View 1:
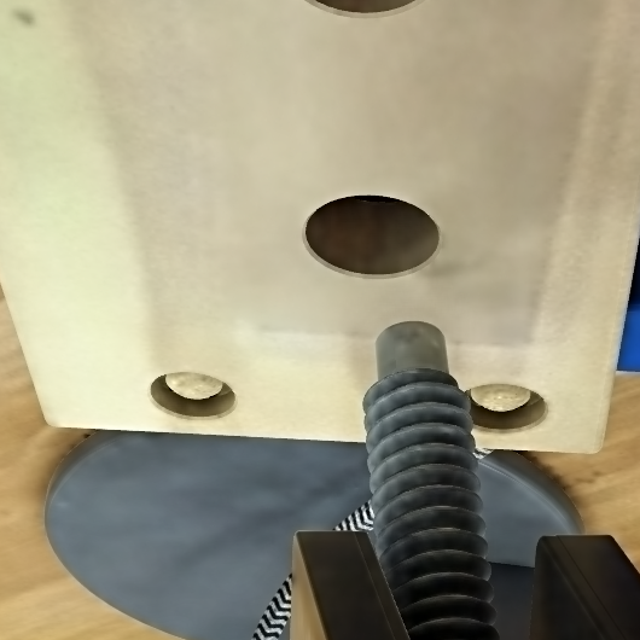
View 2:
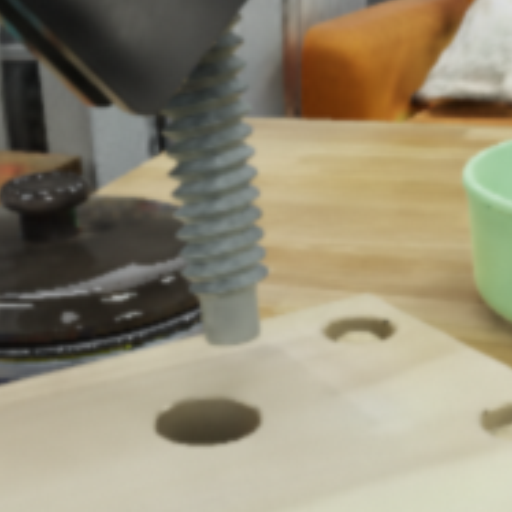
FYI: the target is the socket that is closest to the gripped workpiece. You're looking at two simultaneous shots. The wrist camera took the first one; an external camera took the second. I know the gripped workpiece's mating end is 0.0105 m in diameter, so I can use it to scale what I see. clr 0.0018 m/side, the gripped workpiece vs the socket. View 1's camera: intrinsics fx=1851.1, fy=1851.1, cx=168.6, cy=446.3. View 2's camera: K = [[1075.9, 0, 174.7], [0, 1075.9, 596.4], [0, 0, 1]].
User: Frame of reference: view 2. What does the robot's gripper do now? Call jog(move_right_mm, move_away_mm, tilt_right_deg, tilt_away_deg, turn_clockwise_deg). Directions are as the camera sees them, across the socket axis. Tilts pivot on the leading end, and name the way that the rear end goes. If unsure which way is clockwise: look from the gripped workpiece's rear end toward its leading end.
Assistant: jog(-3.9, -6.8, 5, -7, 0)
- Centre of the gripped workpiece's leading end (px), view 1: [409, 338]
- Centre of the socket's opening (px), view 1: [371, 238]
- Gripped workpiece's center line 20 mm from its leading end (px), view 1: [426, 502]
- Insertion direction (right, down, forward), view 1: [0.12, -0.86, 0.49]
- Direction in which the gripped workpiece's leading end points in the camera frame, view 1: [-0.02, -0.85, 0.53]
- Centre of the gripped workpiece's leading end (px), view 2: [233, 339]
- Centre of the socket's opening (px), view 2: [207, 419]
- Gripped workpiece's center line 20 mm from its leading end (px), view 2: [213, 180]
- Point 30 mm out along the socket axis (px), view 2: [194, 185]
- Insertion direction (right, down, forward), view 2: [0.07, 0.81, 0.58]
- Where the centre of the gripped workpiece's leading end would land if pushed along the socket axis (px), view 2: [235, 395]
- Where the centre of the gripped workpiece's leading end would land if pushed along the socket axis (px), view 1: [413, 276]
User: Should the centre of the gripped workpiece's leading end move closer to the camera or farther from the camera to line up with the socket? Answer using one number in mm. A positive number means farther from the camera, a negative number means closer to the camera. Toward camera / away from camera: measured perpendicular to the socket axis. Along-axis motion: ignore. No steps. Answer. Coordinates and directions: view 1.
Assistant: -6.3
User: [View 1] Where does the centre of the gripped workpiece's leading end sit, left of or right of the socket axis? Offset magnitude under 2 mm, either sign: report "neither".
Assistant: Right
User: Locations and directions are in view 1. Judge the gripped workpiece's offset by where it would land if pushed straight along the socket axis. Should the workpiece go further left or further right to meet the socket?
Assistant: left
